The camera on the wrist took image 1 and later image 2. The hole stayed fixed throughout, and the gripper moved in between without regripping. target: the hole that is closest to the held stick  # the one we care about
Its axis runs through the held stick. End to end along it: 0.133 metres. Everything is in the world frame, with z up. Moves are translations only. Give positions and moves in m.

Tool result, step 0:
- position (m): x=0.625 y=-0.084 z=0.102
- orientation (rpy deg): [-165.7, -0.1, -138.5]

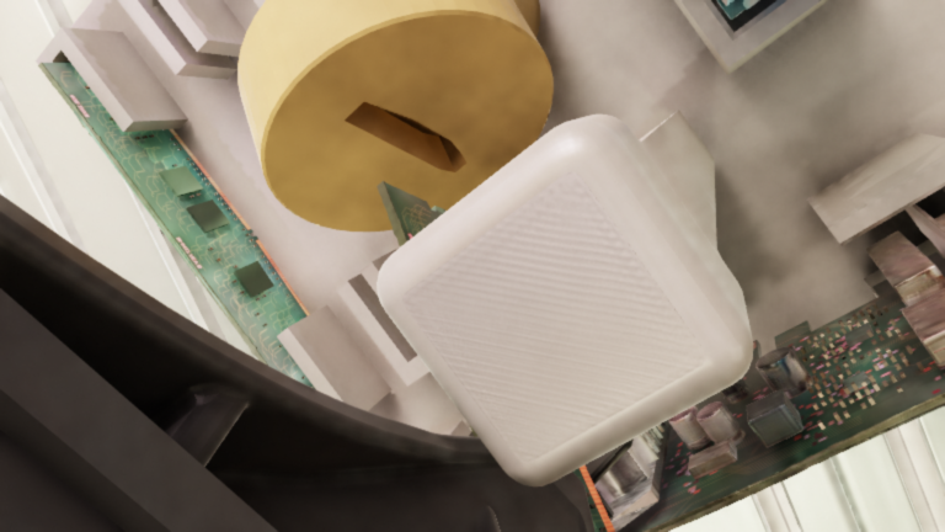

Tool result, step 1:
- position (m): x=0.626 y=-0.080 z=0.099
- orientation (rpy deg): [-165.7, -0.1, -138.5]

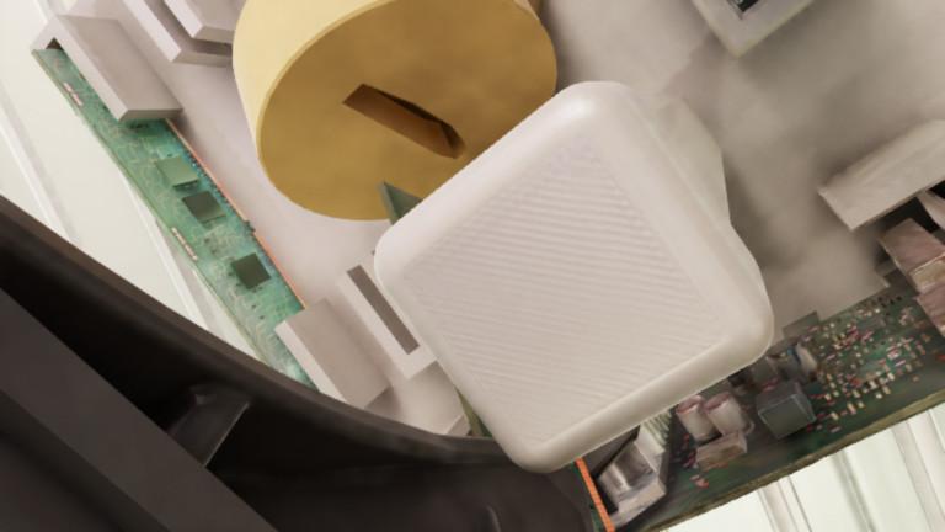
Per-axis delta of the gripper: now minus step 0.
x=0.001 y=0.004 z=-0.003
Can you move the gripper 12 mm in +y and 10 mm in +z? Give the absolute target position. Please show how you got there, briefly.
Now at x=0.626 y=-0.080 z=0.099
Move by x=0.000 y=0.012 z=0.010
x: 0.626 + 0.000 = 0.626
y: -0.080 + 0.012 = -0.068
z: 0.099 + 0.010 = 0.109
Answer: x=0.626 y=-0.068 z=0.109
